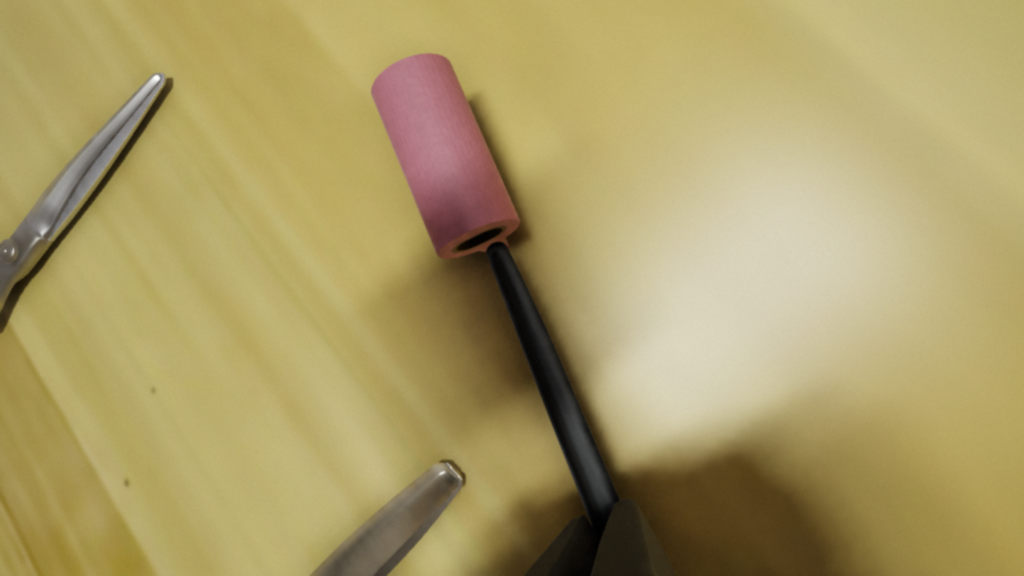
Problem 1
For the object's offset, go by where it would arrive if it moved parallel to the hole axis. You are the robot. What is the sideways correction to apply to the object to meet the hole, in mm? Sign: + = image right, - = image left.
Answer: -2.4 mm
